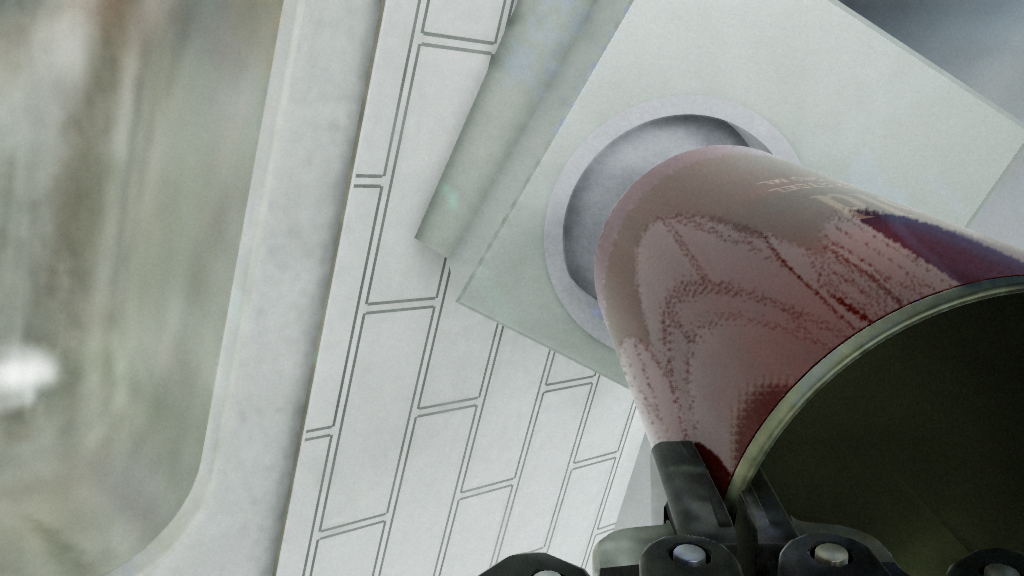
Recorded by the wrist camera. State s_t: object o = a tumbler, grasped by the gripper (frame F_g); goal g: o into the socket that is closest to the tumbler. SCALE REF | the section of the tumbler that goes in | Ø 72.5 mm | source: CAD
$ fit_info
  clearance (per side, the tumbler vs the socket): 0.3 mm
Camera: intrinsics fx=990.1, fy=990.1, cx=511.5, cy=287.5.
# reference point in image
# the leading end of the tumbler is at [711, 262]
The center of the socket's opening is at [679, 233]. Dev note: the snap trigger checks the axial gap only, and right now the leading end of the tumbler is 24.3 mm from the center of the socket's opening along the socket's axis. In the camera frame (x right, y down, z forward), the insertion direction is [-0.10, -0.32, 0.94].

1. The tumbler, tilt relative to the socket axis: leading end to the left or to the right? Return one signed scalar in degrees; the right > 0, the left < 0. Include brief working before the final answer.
Leading end at [711, 262]
50 mm back along its center line: [775, 327]
If it were straight, that would be at [772, 323]
The difference has a component of 2.8 px to the right
At about 4.05 px/mm, that's 2.8 / 4.05 = 0.7 mm
Its back end leans asin(0.7 / 50) = 1° that way, so its leading end points to the left
Answer: -1
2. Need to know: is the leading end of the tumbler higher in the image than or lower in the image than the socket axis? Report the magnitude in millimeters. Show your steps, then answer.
Leading end at [711, 262], socket at [679, 233]
Gap along the axis ≈ 24.3 mm
Pushed straight in, it lands at [688, 239]
Its miss has a component of 7.0 px toward the bottom of the picture
Scale that way ≈ 3.12 px/mm
Offset = 7.0 / 3.12 = 2.2 mm
Answer: Lower, 2.2 mm
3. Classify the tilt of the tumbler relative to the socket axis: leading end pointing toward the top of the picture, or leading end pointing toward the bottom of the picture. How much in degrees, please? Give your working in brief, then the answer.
Leading end at [711, 262]
50 mm back along its center line: [775, 327]
If it were straight, that would be at [772, 323]
The difference has a component of 4.3 px toward the bottom of the picture
At about 3.93 px/mm, that's 4.3 / 3.93 = 1.1 mm
Its back end leans asin(1.1 / 50) = 1° that way, so its leading end points toward the top of the picture
Answer: Up, 1°
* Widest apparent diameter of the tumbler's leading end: 243 px
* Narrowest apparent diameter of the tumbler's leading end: 216 px
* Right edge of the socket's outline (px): [794, 230]
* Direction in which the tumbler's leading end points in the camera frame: [-0.12, -0.34, 0.93]
